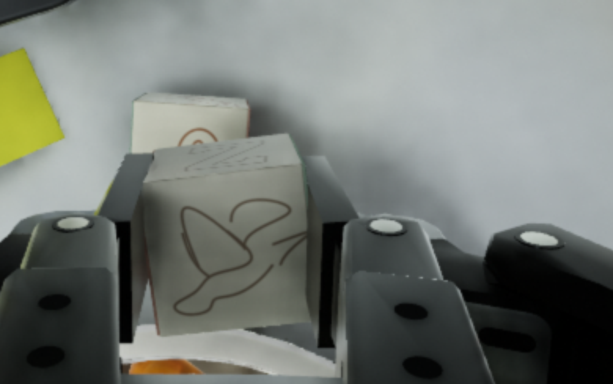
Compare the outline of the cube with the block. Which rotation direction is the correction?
Clockwise
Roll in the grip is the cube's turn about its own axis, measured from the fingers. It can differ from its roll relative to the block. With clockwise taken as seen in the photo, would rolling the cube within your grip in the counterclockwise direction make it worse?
Yes
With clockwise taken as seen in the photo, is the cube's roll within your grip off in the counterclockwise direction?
Yes
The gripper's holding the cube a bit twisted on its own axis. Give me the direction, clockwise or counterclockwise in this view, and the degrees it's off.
Counterclockwise, 7.8°
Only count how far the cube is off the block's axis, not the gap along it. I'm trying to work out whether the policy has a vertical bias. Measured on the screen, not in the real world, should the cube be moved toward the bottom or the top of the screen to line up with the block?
Top
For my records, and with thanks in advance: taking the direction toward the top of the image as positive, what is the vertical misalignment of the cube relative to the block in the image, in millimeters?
-6 mm
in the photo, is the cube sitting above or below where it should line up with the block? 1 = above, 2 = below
2
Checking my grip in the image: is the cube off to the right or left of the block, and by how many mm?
Right, 11 mm
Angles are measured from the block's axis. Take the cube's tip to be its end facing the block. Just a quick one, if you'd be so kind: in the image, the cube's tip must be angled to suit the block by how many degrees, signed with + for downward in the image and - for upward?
+2.8°
